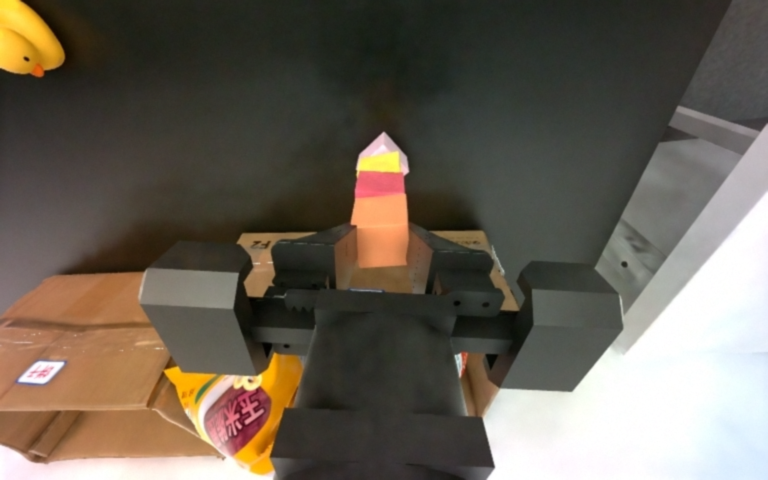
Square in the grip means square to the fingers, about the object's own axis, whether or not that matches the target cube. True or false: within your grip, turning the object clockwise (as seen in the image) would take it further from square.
False
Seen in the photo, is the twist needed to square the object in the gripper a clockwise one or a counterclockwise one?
It's a clockwise twist.
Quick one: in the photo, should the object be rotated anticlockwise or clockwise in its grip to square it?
It should be rotated clockwise in its grip.
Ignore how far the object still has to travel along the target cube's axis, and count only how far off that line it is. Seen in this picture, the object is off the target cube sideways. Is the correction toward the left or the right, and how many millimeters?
Toward the left, 3.0 mm
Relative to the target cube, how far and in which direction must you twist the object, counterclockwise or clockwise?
Twist it 9° clockwise.
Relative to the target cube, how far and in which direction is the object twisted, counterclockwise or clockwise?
It's twisted 9° counterclockwise.
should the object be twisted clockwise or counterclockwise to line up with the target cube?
clockwise
